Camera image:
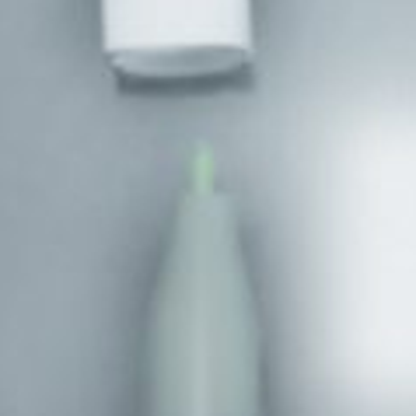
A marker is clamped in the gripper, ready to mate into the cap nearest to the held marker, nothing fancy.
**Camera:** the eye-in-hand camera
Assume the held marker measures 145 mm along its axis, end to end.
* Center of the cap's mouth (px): (179, 63)
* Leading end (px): (202, 138)
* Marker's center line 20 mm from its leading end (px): (202, 335)
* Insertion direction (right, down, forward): [-0.03, -1.00, -0.06]
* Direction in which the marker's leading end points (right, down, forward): [0.00, -1.00, -0.05]
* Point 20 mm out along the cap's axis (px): (186, 261)
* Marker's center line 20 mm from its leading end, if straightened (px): (209, 335)
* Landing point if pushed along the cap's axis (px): (200, 62)
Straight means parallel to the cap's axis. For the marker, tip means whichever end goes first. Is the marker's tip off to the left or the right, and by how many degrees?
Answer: The right, 2°
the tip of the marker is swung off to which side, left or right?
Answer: right
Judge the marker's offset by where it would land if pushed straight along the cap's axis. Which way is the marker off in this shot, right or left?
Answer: It's off to the right.
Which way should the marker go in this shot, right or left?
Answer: It should go left.
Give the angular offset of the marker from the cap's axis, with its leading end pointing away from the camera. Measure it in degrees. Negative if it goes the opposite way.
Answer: 0
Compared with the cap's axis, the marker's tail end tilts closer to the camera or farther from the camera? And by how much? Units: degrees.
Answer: 0 degrees
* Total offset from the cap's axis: 2.1 mm
